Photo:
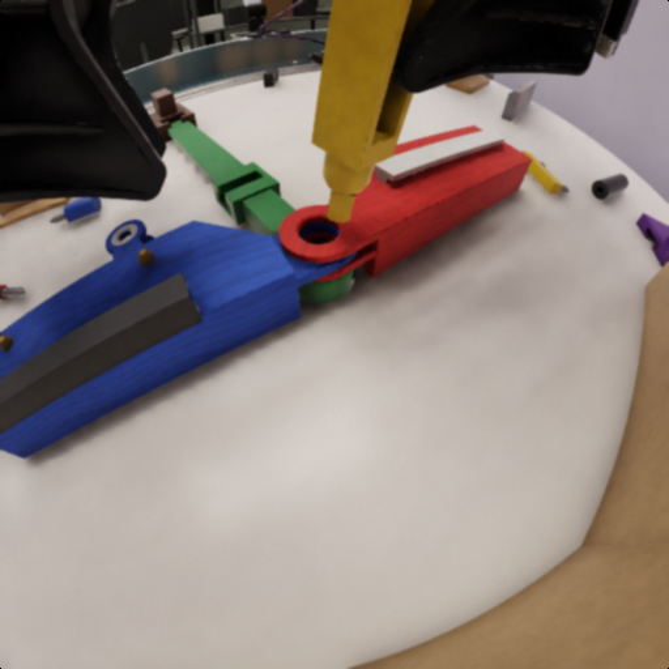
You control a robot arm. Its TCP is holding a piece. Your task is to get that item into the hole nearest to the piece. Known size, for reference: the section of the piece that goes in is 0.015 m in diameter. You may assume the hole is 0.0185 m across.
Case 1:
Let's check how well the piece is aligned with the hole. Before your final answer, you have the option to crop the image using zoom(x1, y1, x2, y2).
zoom(240, 80, 470, 310)
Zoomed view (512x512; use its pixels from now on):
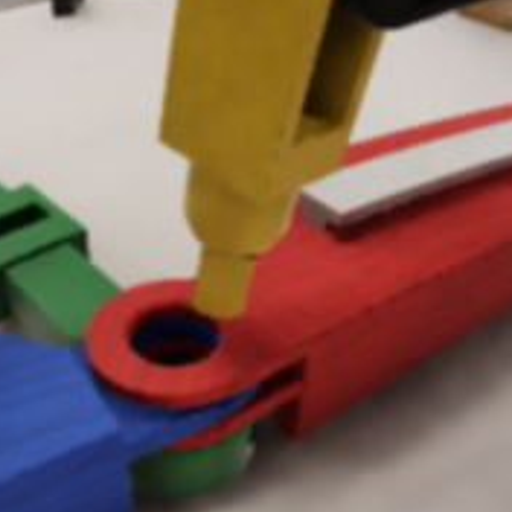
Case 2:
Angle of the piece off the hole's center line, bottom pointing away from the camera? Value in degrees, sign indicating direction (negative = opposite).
4
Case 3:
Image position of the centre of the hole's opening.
[174, 331]
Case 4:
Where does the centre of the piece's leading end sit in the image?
[217, 295]
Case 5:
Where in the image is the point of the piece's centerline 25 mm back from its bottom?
[242, 186]
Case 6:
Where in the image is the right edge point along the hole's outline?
[223, 332]
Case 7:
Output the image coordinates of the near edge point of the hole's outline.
[173, 364]
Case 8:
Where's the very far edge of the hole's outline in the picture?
[175, 301]
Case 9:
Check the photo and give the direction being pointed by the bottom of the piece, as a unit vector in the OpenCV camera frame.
[-0.15, 0.44, 0.89]
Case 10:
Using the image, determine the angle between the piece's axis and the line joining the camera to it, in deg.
48
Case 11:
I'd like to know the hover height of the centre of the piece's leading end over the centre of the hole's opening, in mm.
10.3
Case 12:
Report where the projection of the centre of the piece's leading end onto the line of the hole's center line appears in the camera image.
[173, 290]
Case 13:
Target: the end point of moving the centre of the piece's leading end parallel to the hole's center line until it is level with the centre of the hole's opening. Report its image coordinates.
[216, 336]
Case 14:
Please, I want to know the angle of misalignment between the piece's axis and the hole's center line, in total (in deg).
9
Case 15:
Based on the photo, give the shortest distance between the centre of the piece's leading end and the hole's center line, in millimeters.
8.3
